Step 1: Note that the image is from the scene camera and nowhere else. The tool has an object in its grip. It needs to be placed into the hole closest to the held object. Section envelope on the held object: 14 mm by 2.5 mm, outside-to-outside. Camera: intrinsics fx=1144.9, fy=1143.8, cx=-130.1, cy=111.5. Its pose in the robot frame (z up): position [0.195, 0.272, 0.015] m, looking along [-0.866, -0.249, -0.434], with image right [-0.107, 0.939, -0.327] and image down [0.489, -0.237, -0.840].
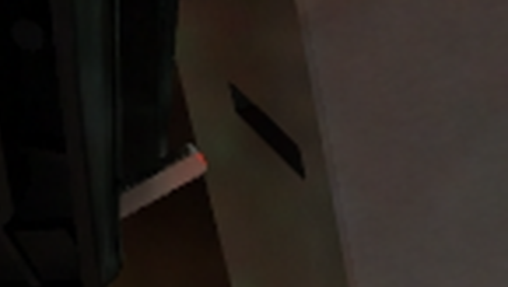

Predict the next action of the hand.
Swing the object's back end 9.1° toward the top of the picture and 10.6° toward the viewer, pivoting on its leading end. Twist it 8.6° clockwise, as seen from its back end. Then slide it straight in.
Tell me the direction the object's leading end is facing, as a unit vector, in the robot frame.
[-0.18, 0.96, 0.23]
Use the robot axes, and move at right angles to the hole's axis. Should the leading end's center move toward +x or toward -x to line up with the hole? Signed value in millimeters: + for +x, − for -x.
-0.2
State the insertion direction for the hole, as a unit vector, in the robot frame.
[-0.25, 0.97, 0.00]
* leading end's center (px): [199, 155]
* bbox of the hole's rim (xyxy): [229, 81, 305, 181]
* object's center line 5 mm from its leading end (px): [153, 181]
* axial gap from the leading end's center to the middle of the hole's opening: 6.8 mm
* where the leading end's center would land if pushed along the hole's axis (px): [266, 130]
